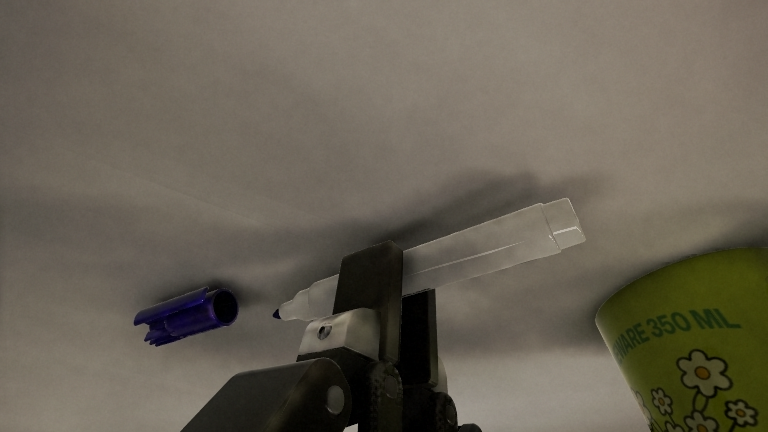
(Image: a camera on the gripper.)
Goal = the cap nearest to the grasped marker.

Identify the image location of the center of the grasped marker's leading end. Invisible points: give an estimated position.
(273, 315)

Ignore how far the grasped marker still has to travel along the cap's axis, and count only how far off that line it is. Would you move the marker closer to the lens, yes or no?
Yes

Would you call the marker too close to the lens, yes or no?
No

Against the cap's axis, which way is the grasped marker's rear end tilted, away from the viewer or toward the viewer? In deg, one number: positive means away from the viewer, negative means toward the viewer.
-14

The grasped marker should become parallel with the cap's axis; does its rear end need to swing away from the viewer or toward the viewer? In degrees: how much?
Away, 14 degrees

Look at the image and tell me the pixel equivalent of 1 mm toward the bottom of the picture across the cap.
2.5

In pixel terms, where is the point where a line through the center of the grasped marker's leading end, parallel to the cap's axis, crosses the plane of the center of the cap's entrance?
(250, 322)

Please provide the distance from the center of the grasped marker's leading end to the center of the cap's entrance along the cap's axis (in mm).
12.5 mm

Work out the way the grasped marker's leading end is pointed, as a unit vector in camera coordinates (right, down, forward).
[-0.81, 0.35, 0.47]

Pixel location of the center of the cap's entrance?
(225, 306)

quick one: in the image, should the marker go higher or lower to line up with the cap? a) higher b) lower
a

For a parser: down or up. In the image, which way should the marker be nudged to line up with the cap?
up

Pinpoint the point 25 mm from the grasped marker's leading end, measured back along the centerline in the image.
(315, 302)
